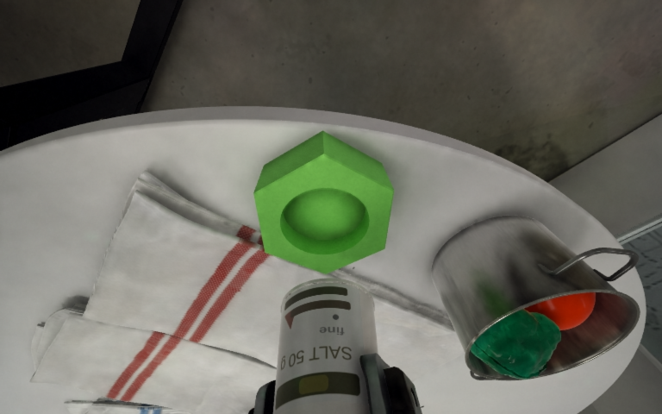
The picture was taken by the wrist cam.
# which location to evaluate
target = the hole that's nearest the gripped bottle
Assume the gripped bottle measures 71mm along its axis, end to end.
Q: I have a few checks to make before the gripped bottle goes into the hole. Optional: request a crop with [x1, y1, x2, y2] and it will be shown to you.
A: [160, 64, 510, 414]
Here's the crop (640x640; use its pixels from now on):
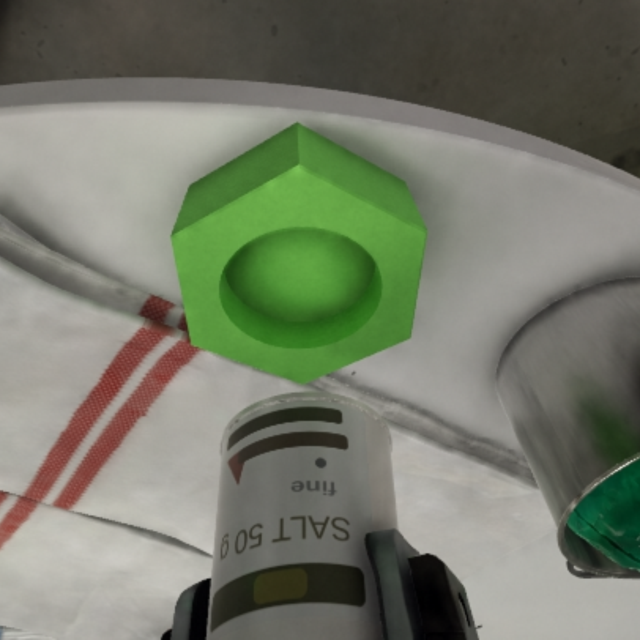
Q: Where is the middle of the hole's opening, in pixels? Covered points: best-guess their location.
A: [301, 293]
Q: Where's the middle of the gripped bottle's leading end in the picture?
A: [306, 444]
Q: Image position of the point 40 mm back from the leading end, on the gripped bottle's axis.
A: [310, 615]
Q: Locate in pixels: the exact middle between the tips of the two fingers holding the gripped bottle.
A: [304, 562]
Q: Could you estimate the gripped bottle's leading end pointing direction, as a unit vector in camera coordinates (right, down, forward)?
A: [-0.03, -0.57, 0.82]
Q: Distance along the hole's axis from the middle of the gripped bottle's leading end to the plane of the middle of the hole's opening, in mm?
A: 32.1 mm
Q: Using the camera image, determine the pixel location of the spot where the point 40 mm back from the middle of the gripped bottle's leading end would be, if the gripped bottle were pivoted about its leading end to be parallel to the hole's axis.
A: [312, 615]
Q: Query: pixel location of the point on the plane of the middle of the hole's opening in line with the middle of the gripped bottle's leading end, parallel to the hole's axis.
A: [303, 357]
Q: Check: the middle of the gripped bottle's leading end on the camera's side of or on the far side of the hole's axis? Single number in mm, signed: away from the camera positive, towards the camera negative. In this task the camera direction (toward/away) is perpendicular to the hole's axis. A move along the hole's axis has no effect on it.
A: 26.9
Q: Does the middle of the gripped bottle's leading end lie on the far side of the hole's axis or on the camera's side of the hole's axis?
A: far side
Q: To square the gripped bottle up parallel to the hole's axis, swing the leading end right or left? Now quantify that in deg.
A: left, 1°
